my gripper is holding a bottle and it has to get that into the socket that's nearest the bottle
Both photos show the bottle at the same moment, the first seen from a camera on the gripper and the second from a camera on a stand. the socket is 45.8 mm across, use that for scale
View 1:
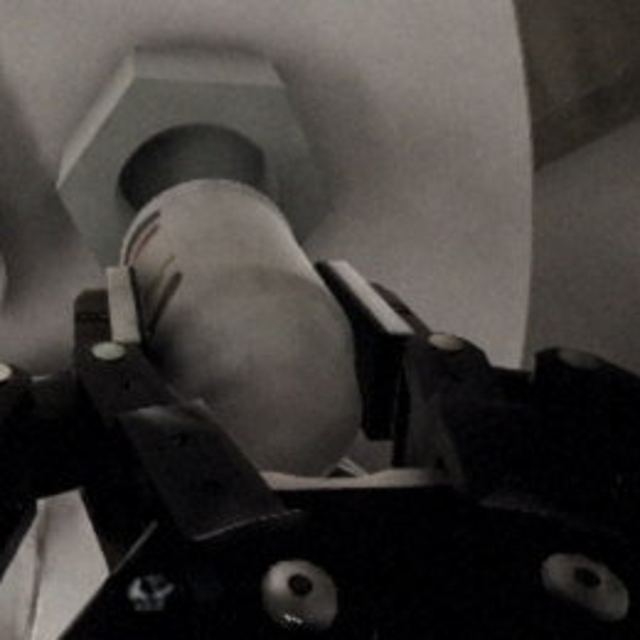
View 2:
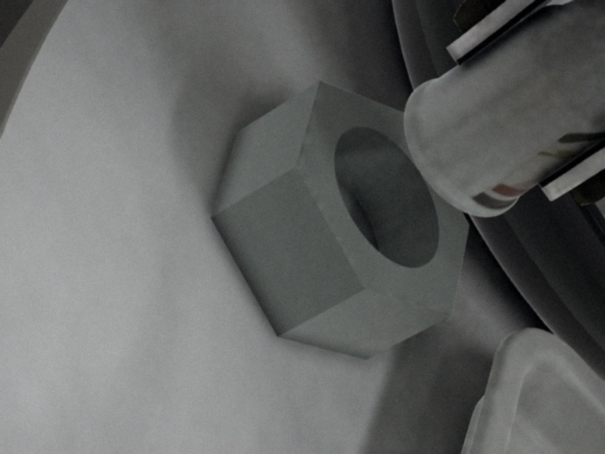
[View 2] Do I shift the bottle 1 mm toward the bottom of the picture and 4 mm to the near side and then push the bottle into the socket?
Not yet. Swing the bottle's rear end 4° toward the bottom of the picture and 8° to the far side, pivoting on its leading end. Then make that move, and push it straight in.
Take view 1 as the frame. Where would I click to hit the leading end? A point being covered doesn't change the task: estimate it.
[206, 261]
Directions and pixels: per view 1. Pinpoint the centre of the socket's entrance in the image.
[195, 200]
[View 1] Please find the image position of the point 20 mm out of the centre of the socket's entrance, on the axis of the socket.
[201, 234]
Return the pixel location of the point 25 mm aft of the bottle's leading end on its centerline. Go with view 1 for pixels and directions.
[225, 304]
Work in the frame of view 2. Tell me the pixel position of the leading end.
[460, 150]
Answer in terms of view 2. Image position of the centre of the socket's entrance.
[387, 196]
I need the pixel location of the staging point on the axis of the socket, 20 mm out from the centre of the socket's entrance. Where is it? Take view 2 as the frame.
[439, 167]
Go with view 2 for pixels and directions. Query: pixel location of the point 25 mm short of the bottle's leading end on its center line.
[518, 110]
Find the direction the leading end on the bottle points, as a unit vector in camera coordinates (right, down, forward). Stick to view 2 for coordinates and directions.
[-0.61, 0.43, 0.67]
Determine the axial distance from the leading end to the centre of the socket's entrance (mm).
27
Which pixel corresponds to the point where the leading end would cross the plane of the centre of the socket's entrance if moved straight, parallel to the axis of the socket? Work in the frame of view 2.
[391, 189]
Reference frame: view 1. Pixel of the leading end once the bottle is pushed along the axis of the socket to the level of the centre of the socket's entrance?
[198, 213]
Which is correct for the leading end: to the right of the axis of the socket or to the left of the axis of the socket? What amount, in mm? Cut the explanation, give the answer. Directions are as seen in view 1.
0 mm
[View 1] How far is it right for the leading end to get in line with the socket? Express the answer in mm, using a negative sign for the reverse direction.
0
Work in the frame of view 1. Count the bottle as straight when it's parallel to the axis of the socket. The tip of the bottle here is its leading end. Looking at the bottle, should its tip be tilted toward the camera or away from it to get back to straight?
toward
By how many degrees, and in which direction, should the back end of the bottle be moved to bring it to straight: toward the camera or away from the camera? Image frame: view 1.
7°, away from the camera
